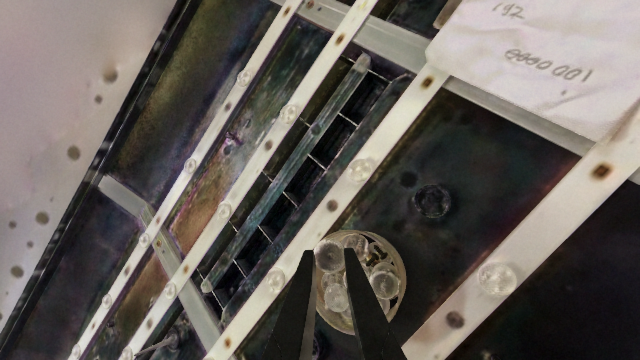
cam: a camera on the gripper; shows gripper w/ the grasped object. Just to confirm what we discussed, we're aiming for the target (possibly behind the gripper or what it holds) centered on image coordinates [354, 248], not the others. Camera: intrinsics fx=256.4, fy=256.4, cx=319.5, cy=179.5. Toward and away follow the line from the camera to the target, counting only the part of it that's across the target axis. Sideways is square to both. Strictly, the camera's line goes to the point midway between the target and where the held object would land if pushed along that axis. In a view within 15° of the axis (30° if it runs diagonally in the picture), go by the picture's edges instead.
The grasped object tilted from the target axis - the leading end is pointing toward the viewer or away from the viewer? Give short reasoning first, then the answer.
Leading end at (329, 255)
10 mm back along its center line: (329, 257)
If it were straight, that would be at (320, 257)
The difference has a component of 8.2 px toward the viewer
At about 2.04 px/mm, that's 8.2 / 2.04 = 4.0 mm
Its rear end leans asin(4.0 / 10) = 24° that way, so its leading end points away from the viewer
Answer: away
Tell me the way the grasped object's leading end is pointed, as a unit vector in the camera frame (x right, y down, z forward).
[0.05, 0.17, 0.98]
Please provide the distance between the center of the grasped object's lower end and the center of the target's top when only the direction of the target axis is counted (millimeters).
34.7 mm
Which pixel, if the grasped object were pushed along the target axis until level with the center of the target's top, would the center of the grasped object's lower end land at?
(354, 248)
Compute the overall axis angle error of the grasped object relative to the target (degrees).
25°
